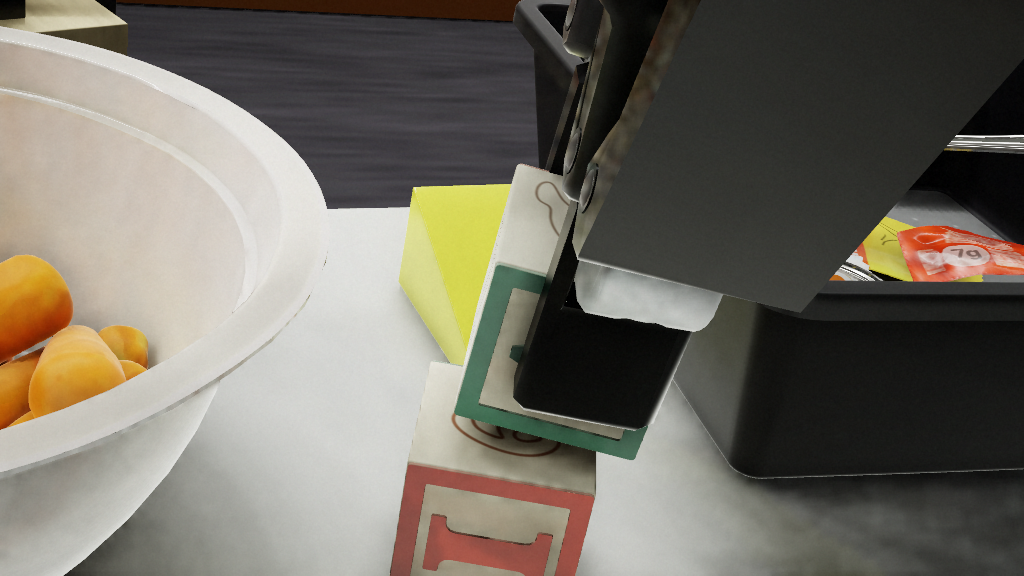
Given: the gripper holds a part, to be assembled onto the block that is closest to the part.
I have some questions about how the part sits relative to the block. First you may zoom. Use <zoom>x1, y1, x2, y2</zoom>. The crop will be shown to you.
<zoom>320, 156, 740, 576</zoom>
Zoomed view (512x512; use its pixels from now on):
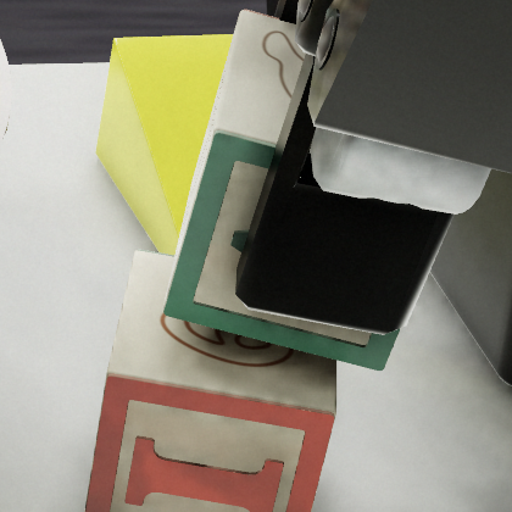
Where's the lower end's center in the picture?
(282, 271)
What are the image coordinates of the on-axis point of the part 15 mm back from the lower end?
(311, 185)
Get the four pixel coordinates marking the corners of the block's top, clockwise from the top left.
(134, 246), (339, 282), (338, 415), (104, 374)
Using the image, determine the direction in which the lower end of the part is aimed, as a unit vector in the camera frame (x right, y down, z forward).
[-0.24, 0.79, 0.56]
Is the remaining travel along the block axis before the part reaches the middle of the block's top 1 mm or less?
no
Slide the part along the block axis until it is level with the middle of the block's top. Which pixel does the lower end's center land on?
(274, 308)
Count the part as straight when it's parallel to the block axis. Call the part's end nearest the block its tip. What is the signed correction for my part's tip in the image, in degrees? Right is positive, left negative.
5°
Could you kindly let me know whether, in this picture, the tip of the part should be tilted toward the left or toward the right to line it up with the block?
The tip should be tilted toward the right.
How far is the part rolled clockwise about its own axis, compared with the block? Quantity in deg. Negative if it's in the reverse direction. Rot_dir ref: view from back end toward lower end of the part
1
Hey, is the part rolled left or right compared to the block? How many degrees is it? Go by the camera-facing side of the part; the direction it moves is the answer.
left, 1°
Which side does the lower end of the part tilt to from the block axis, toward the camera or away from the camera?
away
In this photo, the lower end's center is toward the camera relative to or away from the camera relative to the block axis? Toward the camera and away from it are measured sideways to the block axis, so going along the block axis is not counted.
away
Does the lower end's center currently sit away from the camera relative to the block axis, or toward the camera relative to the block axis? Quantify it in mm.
away, 6 mm
